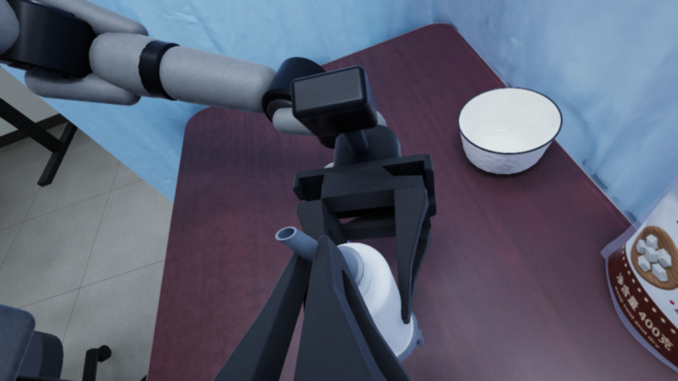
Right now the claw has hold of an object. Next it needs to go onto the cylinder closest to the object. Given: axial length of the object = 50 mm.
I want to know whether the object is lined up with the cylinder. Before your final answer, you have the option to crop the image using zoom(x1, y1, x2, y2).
zoom(230, 190, 420, 380)
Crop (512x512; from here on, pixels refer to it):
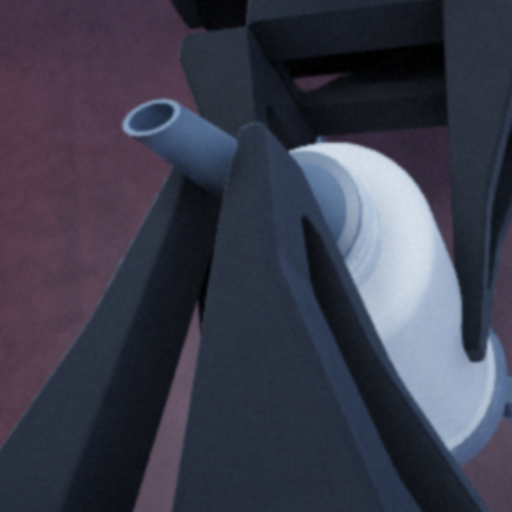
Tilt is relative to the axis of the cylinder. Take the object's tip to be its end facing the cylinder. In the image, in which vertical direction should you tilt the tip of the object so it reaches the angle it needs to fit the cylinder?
Down
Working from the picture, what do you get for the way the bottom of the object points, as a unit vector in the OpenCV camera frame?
[0.40, 0.46, 0.79]
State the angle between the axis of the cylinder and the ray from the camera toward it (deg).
26.4°
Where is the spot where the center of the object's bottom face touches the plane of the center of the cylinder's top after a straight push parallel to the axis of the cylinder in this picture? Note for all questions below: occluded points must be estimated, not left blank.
(308, 230)
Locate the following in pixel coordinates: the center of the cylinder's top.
(299, 214)
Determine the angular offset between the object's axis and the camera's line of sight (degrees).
28.0°
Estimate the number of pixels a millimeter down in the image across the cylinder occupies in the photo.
5.4
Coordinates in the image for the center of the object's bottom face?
(298, 216)
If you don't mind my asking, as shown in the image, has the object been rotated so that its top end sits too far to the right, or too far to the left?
Its top end sits 8.0° too far to the left.
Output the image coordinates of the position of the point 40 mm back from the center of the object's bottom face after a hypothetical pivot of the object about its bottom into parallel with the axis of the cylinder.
(220, 106)
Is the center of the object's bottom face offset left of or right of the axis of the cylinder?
right
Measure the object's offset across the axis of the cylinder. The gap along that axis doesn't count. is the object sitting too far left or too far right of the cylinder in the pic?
too far right
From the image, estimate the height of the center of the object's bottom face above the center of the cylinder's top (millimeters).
6.7 mm
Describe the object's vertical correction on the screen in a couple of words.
Move it up
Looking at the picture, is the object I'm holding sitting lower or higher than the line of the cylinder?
lower
